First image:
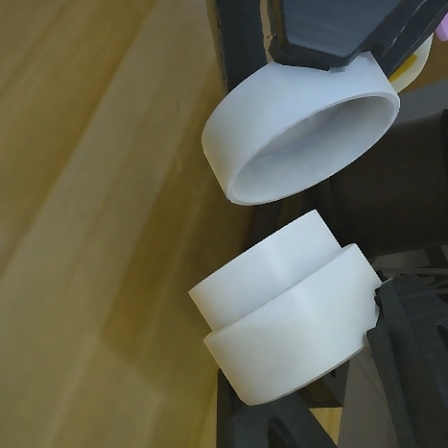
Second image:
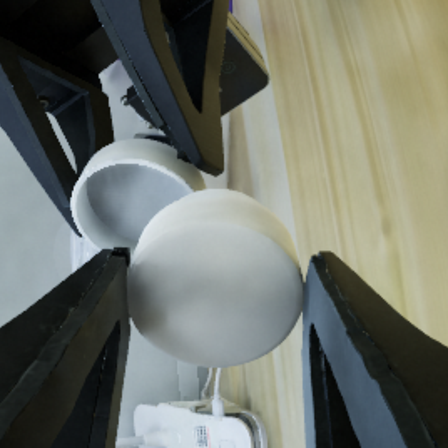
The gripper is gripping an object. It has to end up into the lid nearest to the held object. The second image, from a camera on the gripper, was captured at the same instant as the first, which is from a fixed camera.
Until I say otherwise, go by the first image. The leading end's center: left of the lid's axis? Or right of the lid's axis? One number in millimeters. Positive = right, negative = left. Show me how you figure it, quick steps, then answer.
Leading end at (251, 251), lid at (312, 154)
Gap along the axis ≈ 8.1 mm
Pushed straight in, it lands at (233, 215)
Its miss has a component of 98.0 px left
Scale that way ≈ 5.47 px/mm
Offset = 98.0 / 5.47 = 17.9 mm
Answer: -17.9
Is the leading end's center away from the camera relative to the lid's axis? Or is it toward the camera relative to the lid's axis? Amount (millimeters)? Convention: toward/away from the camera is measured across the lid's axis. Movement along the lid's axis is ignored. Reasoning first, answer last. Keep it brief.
The first image: leading end at (251, 251), lid at (312, 154)
The second image: leading end at (217, 247), lid at (136, 217)
Let g be the gap along the axis, d the offset away from the first image's camera, and s the offset to the right in the first image
s ≈ -17.9 mm
In the first image it looks 10.4 mm out along the axis: 0.94 g + 0.34 d + 0.03 s = 10.4
In the second image it looks 0.8 mm out along the axis: 0.63 g - 0.76 d - 0.16 s = 0.8
Solving: g = 8.2 mm, d = 9.5 mm
Answer: 9.5 mm away
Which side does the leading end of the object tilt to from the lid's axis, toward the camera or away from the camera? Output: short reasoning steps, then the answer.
If it were straight, the object would be seen about 75° from end-on
It's seen about 88° from end-on
Its tail end leans 88 - 75 = 13° away from the camera, so its leading end points toward the camera
Answer: Toward
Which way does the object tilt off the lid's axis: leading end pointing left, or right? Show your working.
Leading end at (251, 251)
20 mm back along its center line: (309, 340)
If it were straight, that would be at (298, 346)
The difference has a component of 10.8 px right
At about 5.4 px/mm, that's 10.8 / 5.4 = 2.0 mm
Its tail end leans asin(2.0 / 20) = 6° that way, so its leading end points left
Answer: Left
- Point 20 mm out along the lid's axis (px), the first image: (367, 252)
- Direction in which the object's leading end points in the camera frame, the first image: [-0.54, -0.84, 0.09]
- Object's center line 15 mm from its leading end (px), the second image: (215, 279)
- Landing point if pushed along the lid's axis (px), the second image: (219, 225)
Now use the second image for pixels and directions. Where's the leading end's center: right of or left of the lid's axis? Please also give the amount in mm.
20.1 mm right
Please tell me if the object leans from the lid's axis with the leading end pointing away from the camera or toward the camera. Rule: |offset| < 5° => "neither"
Away
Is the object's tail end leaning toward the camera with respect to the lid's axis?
Yes
